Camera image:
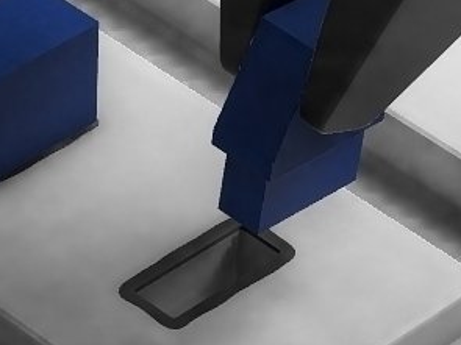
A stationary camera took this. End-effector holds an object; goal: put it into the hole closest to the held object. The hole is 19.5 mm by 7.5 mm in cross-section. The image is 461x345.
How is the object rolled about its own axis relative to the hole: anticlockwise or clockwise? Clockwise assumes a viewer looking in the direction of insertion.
anticlockwise
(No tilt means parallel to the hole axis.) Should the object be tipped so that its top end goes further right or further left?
left
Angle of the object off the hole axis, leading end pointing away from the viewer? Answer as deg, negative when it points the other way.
-2
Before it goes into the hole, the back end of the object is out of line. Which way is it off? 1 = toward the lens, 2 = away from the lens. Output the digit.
2
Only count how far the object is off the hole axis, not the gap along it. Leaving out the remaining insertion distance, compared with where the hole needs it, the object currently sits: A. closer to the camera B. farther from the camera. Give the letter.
B
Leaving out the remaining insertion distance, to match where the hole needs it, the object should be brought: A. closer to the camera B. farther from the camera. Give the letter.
A
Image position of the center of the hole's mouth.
(208, 271)
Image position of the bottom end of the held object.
(287, 194)
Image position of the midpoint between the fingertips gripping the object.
(302, 104)
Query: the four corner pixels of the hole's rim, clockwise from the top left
(131, 290), (241, 223), (283, 251), (173, 319)
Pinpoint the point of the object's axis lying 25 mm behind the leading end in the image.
(315, 30)
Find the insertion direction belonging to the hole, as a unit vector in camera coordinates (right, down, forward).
[-0.06, 0.77, 0.64]
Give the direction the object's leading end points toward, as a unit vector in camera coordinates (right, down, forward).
[-0.15, 0.78, 0.60]
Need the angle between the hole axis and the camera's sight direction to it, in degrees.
50°
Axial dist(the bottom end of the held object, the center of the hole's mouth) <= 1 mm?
no
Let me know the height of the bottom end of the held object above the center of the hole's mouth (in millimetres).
11 mm
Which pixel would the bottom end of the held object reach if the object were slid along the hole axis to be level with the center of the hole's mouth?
(282, 261)
